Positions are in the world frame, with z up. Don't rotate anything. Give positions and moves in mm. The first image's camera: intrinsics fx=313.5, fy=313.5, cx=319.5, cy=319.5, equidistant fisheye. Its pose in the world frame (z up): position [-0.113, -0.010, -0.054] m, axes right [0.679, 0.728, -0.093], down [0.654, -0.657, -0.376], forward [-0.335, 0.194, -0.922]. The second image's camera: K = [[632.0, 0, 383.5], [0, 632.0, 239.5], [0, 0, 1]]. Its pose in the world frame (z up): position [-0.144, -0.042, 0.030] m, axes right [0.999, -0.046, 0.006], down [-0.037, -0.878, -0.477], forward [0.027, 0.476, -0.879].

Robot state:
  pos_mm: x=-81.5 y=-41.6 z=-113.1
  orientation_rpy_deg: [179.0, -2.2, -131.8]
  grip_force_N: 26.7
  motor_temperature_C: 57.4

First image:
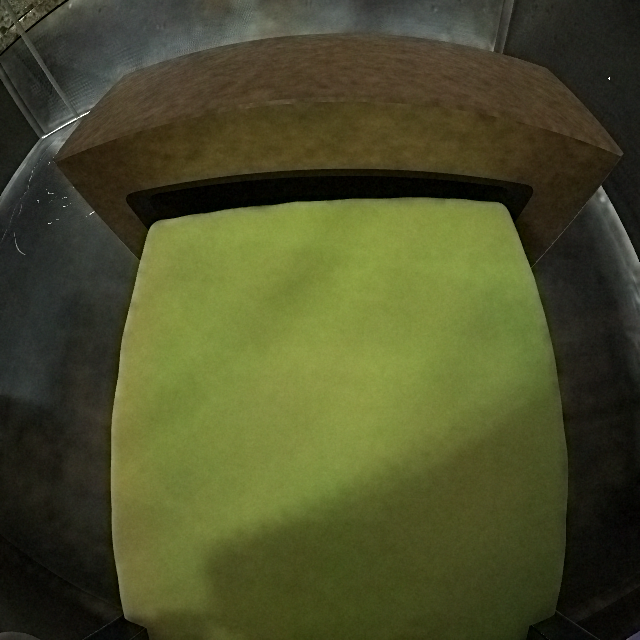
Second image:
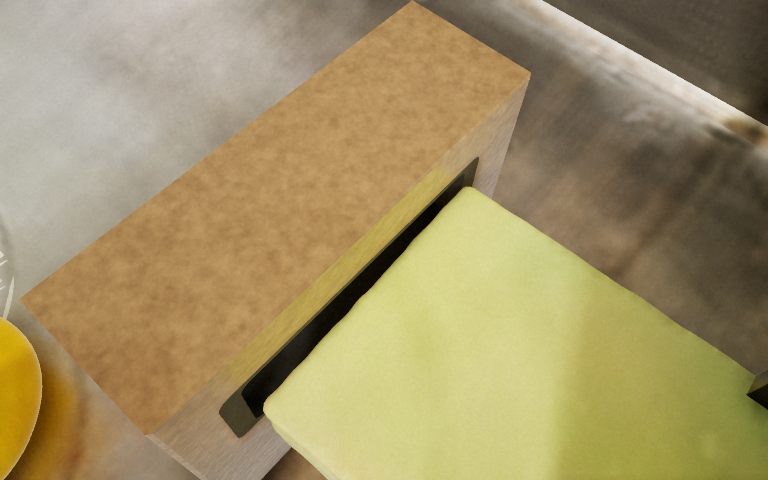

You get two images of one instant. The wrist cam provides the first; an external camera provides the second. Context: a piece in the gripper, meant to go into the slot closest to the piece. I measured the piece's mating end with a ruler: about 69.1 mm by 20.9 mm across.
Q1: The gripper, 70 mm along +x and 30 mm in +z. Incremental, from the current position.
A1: x=70.0 y=0.0 z=30.0
